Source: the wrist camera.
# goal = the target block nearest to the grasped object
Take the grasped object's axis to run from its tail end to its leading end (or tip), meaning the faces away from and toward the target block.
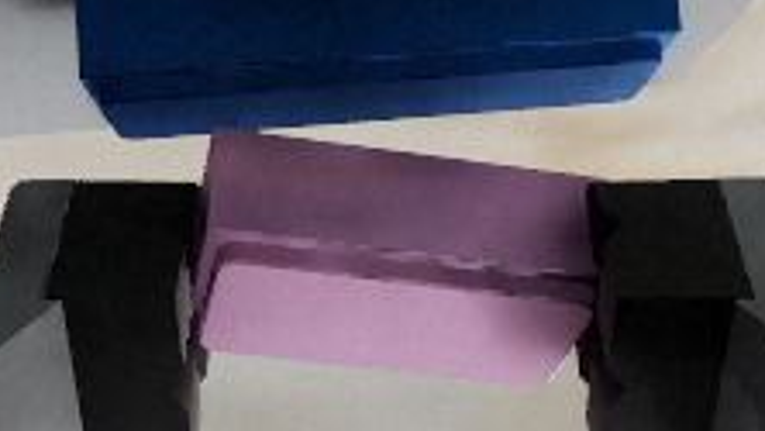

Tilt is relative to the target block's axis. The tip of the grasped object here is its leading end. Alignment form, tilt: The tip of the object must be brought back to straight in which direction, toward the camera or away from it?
The tip must be brought back 26° toward the camera.

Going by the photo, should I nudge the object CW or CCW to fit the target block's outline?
Nudge it 12° CCW.

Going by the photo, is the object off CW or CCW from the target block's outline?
It's off 12° CW.

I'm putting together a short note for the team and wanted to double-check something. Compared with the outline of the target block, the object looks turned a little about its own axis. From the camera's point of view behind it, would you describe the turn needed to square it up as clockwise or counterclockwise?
Counterclockwise

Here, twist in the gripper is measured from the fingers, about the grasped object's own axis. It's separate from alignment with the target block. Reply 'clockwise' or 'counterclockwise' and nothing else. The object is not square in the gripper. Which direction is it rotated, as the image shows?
clockwise

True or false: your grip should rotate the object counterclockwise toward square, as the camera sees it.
True

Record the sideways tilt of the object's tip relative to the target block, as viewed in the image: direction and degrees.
Right, 4°

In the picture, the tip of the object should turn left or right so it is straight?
left
